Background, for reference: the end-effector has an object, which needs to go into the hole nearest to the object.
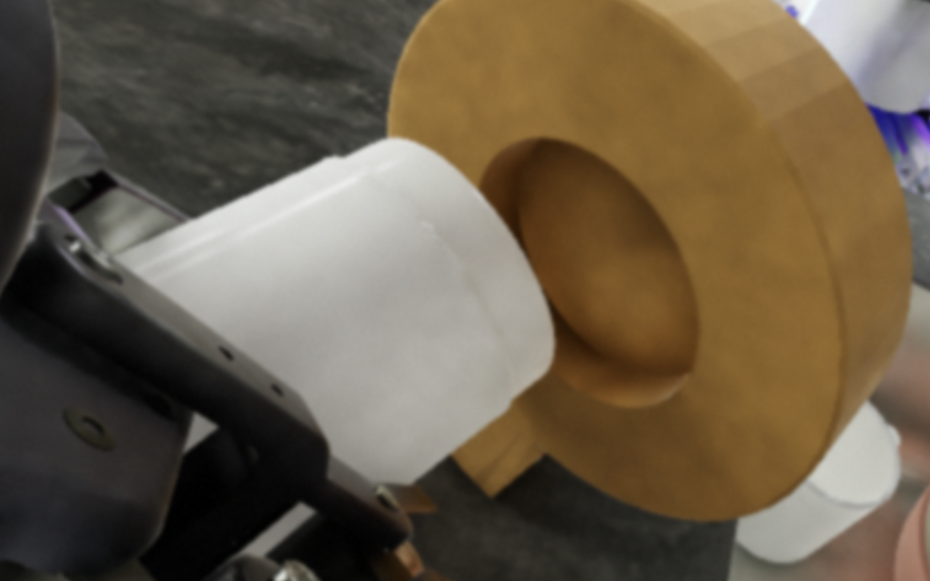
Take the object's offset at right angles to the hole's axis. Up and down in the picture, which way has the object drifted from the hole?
Up

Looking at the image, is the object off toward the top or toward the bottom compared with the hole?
It's off toward the top of the image.

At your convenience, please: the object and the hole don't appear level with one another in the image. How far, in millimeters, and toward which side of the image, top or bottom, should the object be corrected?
Toward the bottom, 17 mm

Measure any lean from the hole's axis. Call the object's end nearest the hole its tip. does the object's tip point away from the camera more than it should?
no

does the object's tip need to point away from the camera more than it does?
yes

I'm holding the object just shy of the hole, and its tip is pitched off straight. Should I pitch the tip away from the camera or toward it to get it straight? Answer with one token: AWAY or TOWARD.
AWAY

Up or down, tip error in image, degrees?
Up 4°

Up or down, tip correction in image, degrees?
Down 4°

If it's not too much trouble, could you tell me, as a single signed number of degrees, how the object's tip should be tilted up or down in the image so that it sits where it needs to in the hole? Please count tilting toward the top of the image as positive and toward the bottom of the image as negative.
-4°

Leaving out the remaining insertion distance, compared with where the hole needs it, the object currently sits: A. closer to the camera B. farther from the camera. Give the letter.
B

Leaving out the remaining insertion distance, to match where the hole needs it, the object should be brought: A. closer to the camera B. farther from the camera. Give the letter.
A
